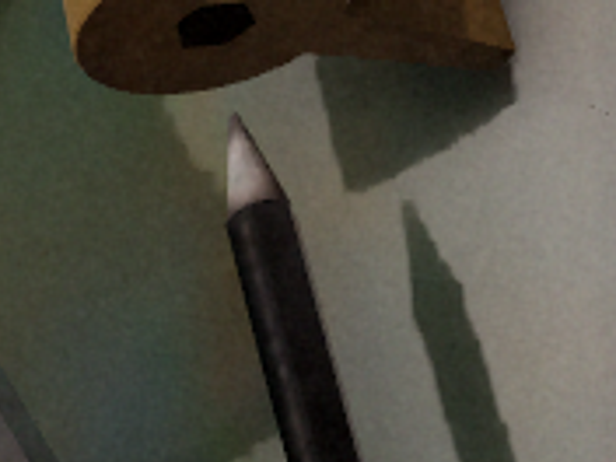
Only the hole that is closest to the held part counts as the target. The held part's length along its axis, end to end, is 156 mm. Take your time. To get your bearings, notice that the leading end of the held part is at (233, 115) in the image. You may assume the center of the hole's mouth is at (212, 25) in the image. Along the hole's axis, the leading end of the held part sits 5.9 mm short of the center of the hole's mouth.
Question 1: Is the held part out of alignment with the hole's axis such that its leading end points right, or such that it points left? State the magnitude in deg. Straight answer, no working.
Left, 1°
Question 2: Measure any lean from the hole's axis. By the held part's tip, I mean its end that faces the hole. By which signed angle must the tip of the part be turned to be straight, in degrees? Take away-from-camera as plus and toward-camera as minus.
-4°
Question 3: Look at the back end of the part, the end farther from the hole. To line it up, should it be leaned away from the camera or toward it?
Away
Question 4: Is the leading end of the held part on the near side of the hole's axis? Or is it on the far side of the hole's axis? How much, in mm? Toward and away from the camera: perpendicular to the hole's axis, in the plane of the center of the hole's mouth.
Far side, 9.4 mm
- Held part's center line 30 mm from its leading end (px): (301, 372)
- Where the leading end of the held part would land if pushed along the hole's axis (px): (222, 69)
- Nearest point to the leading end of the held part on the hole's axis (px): (224, 74)
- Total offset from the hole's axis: 9.4 mm
